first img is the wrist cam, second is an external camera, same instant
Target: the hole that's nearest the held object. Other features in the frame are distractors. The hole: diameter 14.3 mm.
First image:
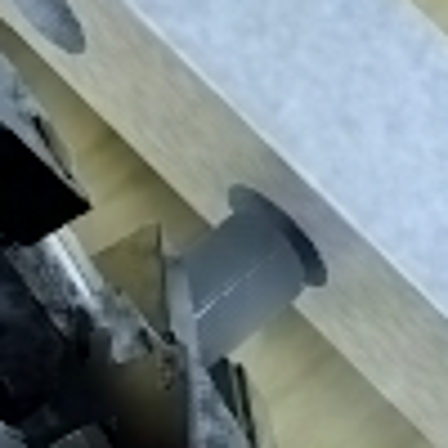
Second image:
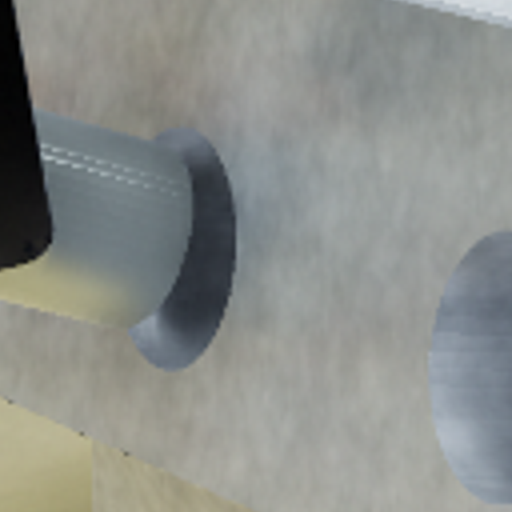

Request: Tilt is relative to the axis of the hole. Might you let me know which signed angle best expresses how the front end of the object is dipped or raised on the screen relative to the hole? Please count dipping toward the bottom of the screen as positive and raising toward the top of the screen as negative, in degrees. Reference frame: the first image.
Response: +5°

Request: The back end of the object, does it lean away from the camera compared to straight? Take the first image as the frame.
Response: No

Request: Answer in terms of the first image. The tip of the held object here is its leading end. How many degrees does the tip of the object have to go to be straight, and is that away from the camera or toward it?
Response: 10°, toward the camera

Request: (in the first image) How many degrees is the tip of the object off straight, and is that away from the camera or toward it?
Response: 10°, away from the camera
